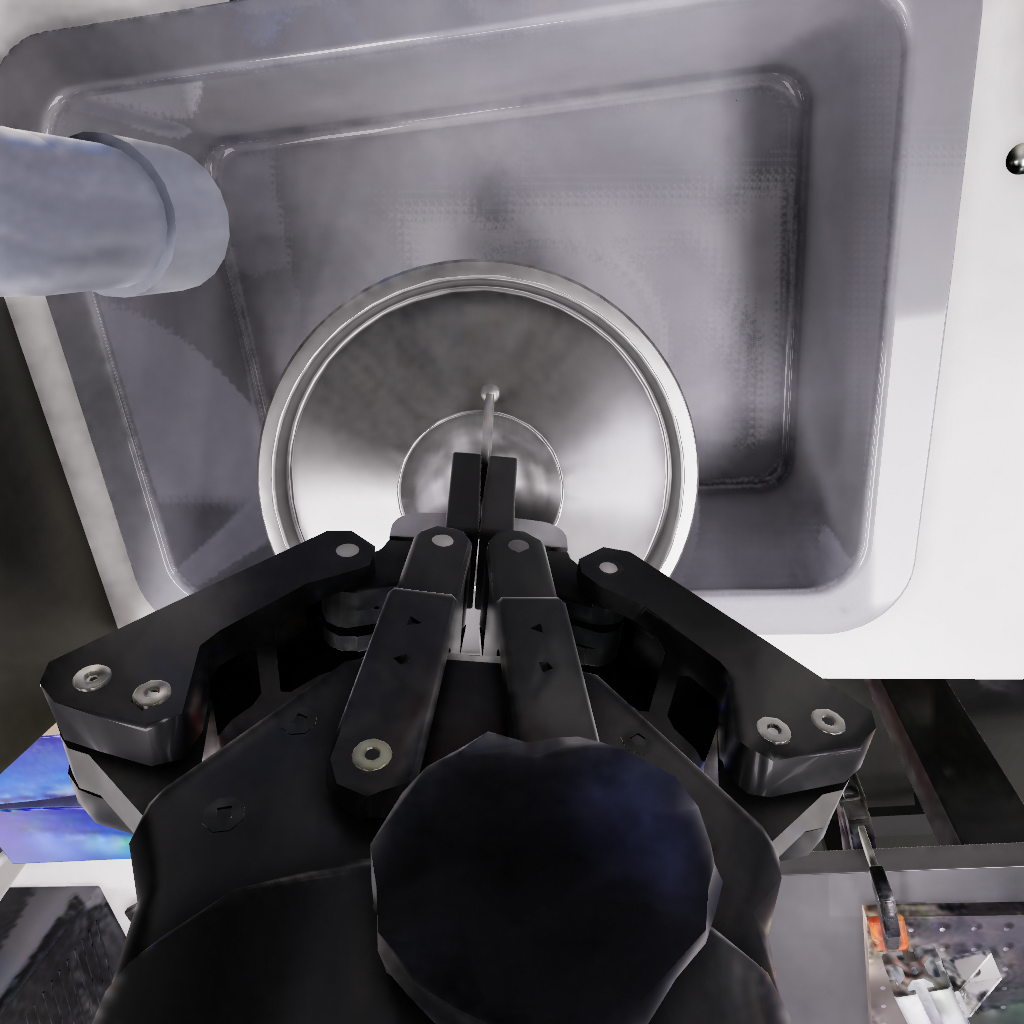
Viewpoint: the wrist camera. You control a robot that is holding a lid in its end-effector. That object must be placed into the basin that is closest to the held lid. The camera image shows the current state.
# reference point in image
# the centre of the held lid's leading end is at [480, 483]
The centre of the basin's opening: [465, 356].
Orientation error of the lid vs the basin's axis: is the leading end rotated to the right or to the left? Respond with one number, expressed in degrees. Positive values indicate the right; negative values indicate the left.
-11

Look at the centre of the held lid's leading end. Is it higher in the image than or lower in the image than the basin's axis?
lower

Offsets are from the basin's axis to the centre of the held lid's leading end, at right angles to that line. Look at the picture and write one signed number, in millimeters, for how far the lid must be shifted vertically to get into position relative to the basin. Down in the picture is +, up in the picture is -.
-32 mm

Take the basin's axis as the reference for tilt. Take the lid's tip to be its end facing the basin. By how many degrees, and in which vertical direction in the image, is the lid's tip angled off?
6° down

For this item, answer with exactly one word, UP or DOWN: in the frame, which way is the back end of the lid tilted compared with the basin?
UP

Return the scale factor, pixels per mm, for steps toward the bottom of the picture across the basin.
3.5

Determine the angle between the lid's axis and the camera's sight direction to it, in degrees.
15 degrees

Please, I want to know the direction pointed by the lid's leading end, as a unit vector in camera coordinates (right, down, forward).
[-0.04, -0.29, 0.96]

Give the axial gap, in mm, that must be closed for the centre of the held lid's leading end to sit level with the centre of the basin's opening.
18 mm

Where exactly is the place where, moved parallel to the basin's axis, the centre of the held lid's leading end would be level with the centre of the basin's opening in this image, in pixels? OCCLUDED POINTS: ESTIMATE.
[491, 462]

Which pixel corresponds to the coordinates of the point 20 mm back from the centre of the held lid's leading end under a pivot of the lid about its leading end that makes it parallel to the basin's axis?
[466, 511]

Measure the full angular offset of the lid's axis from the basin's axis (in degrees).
12 degrees
